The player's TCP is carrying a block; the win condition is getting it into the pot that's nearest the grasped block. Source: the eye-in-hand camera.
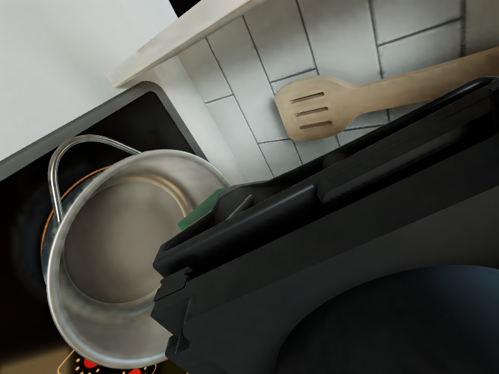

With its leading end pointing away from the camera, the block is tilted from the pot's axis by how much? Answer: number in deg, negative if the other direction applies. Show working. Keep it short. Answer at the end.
If it were straight, the block would be seen about 41° from end-on
It's seen about 34° from end-on
Its rear end leans 41 - 34 = 7° towards the camera, so its leading end points away from the camera
Answer: +7

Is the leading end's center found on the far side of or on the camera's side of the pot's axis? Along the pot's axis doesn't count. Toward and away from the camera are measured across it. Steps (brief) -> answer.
Leading end at (209, 221), pot at (176, 252)
Gap along the axis ≈ 3.4 mm
Pushed straight in, it lands at (206, 221)
Its miss has a component of 21.2 px away from the camera
Scale that way ≈ 1.27 px/mm
Offset = 21.2 / 1.27 = 16.7 mm
Answer: Far side

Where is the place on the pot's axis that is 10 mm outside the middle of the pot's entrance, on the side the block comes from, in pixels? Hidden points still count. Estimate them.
(186, 255)

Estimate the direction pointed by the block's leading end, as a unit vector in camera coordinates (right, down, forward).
[-0.69, 0.08, 0.72]
